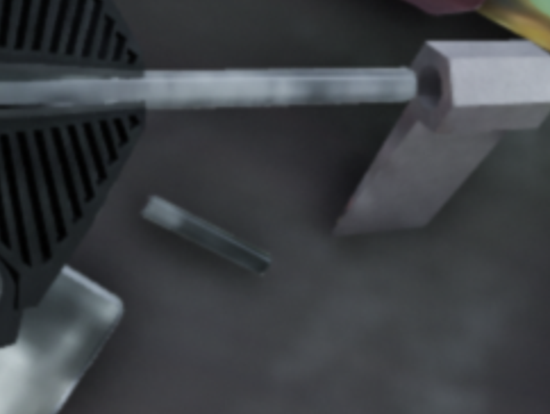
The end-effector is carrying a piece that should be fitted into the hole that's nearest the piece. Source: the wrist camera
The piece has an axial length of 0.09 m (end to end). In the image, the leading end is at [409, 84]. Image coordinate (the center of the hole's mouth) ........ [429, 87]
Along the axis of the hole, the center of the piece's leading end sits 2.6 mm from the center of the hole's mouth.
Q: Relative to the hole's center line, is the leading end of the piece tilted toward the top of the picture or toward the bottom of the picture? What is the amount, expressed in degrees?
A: 0°
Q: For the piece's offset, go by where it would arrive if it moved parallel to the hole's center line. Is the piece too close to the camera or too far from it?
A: Too far
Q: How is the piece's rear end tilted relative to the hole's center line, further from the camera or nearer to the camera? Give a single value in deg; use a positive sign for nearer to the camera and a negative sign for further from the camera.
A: 0
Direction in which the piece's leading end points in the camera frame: [0.77, -0.01, 0.64]
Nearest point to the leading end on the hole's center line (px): [418, 87]
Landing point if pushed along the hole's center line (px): [421, 84]
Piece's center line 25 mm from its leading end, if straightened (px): [292, 87]
